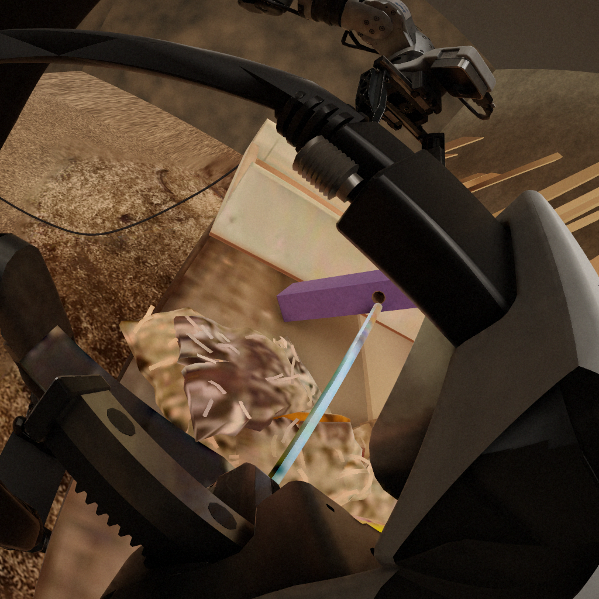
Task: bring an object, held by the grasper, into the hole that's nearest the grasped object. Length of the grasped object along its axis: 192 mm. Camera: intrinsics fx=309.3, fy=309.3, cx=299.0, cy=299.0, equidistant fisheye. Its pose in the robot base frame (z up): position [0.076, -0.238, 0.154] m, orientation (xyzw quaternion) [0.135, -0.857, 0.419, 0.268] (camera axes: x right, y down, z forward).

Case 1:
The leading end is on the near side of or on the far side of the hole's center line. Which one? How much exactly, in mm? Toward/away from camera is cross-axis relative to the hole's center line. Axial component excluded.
5 mm to the far side
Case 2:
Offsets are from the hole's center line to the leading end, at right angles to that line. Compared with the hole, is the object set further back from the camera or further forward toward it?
Further back
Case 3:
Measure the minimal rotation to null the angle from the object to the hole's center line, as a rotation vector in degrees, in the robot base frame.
[7, -4, 0]
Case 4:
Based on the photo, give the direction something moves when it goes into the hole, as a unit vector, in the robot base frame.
[-0.45, -0.89, 0.00]
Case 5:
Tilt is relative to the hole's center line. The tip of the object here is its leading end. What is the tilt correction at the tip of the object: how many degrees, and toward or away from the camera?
7° away from the camera
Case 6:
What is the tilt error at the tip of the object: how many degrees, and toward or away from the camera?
7° toward the camera
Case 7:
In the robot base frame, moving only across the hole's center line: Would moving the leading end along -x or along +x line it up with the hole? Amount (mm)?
4 mm +x
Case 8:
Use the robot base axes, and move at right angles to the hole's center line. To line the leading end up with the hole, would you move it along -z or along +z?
+z
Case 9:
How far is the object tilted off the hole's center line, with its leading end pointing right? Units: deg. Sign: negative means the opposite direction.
3
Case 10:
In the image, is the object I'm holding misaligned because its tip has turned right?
Yes
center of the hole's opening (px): [378, 297]
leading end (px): [378, 305]
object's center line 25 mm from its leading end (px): [369, 322]
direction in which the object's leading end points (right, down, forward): [0.45, -0.43, 0.78]
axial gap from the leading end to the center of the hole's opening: 2 mm
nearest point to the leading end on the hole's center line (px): [378, 298]
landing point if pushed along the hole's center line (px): [379, 304]
